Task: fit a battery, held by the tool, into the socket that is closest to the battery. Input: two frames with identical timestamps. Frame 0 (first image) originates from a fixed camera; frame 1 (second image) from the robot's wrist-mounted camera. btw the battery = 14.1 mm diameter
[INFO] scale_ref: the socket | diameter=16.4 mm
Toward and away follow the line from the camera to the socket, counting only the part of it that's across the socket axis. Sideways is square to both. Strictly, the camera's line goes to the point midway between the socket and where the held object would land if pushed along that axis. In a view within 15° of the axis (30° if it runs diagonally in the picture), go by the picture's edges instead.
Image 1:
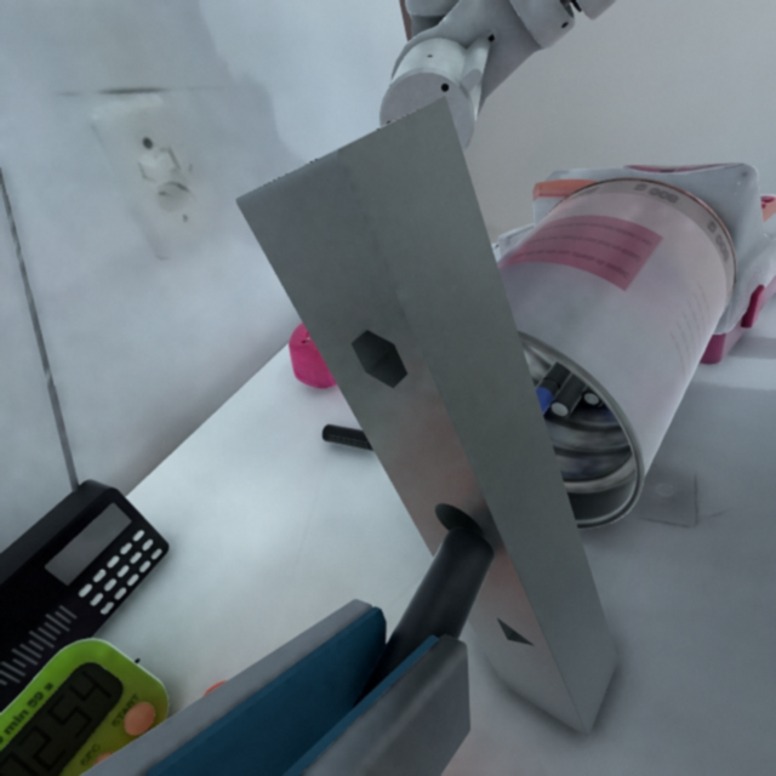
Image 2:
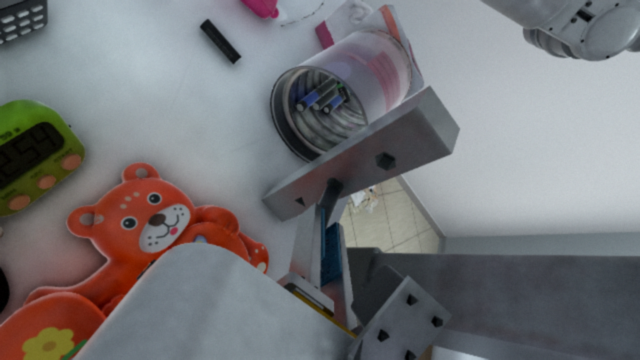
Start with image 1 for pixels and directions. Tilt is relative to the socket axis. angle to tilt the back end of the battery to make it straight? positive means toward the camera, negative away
-7°

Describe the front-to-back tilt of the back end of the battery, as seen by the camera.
Leaning toward the camera

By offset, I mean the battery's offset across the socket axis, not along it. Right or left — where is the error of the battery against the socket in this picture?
Right

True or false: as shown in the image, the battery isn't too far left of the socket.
True

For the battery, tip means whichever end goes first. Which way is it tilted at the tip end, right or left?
left

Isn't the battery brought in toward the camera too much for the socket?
No

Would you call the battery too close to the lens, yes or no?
No

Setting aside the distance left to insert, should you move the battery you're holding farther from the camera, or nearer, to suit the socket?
Nearer
